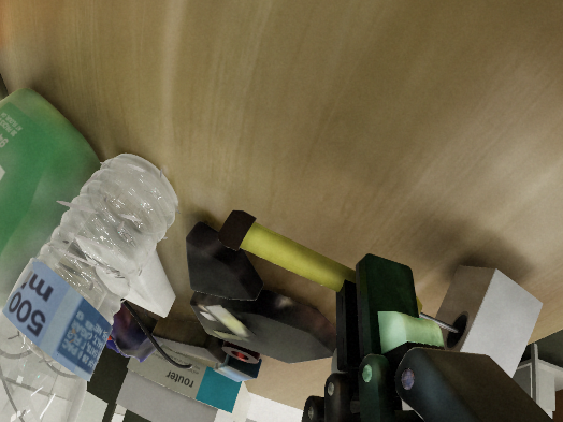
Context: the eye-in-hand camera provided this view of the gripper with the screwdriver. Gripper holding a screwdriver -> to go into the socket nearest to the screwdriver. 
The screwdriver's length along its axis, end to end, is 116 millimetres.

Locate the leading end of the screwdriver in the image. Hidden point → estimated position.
(459, 332)
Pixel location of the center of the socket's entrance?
(456, 331)
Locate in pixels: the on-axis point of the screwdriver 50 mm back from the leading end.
(376, 294)
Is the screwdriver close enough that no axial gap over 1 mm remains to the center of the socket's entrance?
yes
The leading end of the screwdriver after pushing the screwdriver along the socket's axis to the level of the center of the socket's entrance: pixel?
(459, 332)
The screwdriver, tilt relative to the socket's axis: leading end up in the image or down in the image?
up
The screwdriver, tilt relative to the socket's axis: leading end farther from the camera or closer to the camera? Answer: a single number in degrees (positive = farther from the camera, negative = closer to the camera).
2.6
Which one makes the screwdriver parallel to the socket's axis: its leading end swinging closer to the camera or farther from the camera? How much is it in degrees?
closer, 2.6°
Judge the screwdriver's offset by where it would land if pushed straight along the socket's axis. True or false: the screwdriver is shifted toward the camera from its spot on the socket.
True
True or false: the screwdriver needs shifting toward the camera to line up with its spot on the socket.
False
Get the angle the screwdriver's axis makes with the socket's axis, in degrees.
3.5°
